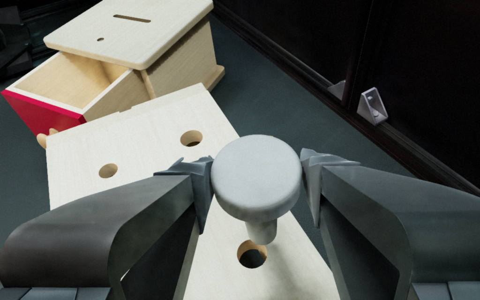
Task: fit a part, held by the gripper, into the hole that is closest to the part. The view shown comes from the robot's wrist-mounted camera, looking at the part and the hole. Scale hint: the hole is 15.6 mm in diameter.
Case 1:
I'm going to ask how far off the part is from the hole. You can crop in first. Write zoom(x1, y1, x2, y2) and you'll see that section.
zoom(190, 160, 330, 300)
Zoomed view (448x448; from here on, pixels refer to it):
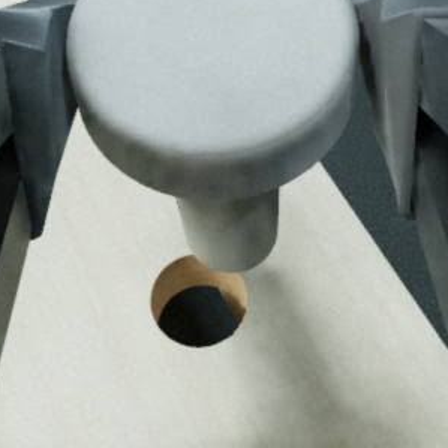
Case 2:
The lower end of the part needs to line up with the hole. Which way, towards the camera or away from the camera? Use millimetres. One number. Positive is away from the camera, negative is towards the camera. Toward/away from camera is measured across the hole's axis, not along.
-5.3
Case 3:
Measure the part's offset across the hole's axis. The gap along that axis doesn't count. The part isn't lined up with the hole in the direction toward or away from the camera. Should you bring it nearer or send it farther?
Nearer
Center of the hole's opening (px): (198, 299)
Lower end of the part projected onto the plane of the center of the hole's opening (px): (233, 264)
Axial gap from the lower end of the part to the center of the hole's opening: 12.3 mm
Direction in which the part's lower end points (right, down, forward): [0.10, 0.62, 0.78]
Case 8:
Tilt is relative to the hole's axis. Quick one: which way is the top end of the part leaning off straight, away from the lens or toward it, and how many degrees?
Toward the lens, 3°
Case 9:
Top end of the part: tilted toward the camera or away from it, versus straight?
Toward
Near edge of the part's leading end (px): (236, 274)
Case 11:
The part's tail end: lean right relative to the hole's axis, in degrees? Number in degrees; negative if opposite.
-1
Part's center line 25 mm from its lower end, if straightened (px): (224, 143)
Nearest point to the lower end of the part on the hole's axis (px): (193, 265)
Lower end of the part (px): (231, 229)
